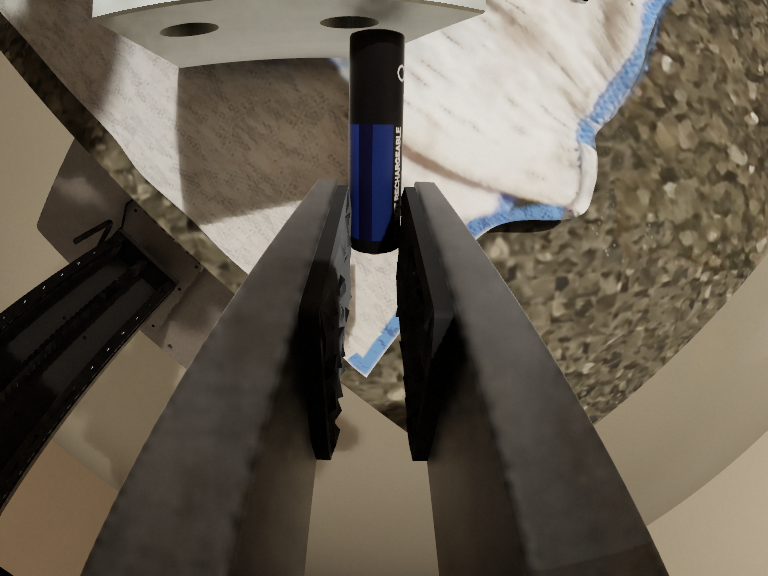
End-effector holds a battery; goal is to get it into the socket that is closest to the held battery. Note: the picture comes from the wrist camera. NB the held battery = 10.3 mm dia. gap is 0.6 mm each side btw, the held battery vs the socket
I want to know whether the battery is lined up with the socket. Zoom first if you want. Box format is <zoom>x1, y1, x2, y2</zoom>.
<zoom>190, 0, 470, 280</zoom>
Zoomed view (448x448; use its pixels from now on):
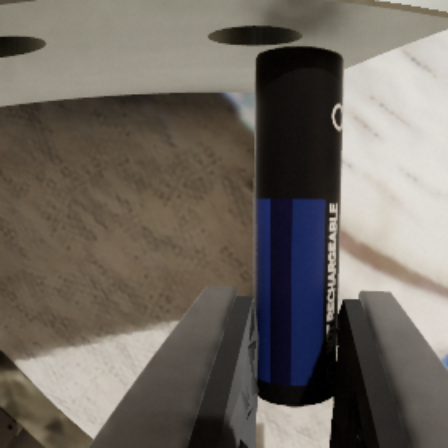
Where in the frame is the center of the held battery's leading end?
[300, 52]
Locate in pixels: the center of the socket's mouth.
[254, 36]
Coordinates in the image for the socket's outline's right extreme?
[302, 36]
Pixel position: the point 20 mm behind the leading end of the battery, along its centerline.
[297, 214]
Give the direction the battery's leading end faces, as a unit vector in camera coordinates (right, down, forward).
[0.02, -0.91, -0.42]
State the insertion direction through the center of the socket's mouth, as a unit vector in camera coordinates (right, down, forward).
[0.01, -0.90, -0.43]
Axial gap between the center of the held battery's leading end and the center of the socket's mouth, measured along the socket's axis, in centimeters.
0.27 cm
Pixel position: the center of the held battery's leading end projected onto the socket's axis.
[254, 56]
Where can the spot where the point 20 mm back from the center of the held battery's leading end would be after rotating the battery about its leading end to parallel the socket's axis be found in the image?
[298, 214]
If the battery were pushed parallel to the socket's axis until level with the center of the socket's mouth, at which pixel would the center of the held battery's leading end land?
[300, 31]
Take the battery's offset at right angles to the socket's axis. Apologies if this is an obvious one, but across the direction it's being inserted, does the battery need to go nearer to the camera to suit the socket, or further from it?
further
